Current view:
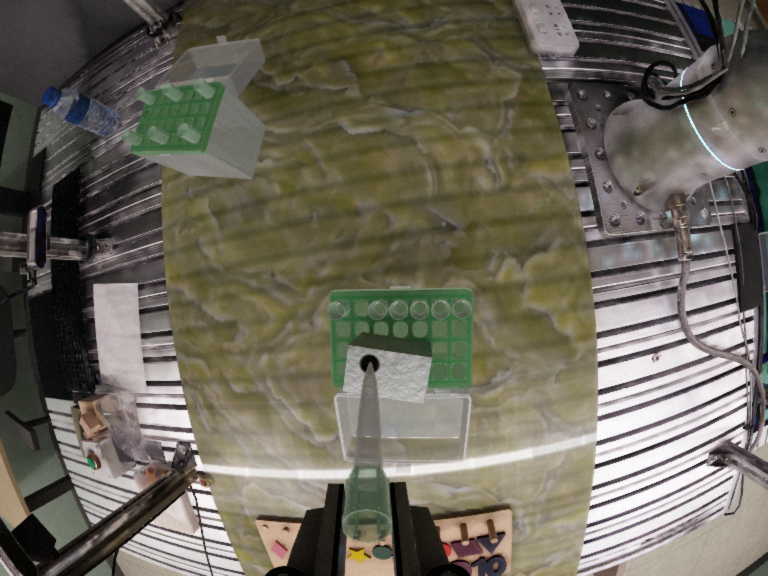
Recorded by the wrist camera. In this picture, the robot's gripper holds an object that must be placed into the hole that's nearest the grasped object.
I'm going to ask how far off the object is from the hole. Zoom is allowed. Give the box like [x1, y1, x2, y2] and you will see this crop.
[320, 320, 420, 420]
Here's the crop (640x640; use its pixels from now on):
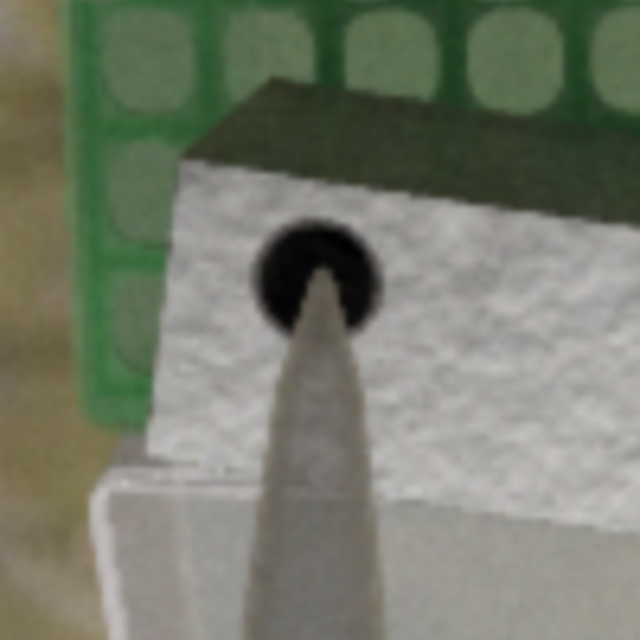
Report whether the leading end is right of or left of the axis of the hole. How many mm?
Right, 0.9 mm
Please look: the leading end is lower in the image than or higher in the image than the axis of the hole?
Higher
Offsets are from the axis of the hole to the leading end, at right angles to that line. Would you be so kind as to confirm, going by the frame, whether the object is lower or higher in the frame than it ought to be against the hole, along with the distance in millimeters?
Higher, 1.5 mm
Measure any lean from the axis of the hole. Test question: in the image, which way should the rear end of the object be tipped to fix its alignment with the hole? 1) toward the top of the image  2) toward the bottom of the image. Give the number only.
1
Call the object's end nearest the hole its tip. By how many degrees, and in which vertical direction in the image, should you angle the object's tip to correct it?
5° down
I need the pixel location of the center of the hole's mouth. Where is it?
(316, 283)
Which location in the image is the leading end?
(322, 275)
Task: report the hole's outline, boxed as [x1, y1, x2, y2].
[259, 226, 375, 339]
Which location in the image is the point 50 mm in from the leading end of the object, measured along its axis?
(317, 462)
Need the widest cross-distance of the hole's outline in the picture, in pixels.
118 px
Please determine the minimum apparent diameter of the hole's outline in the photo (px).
112 px
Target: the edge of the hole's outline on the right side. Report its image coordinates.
(375, 284)
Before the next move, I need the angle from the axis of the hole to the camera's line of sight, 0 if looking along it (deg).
16 degrees
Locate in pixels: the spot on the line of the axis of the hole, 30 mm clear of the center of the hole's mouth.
(268, 357)
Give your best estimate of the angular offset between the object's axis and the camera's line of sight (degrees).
19 degrees
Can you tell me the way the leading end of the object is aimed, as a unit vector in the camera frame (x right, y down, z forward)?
[-0.03, -0.11, 0.99]
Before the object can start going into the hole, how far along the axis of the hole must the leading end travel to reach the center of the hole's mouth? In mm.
2.3 mm
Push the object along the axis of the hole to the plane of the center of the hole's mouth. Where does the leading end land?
(325, 269)
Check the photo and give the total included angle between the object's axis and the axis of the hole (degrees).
10 degrees
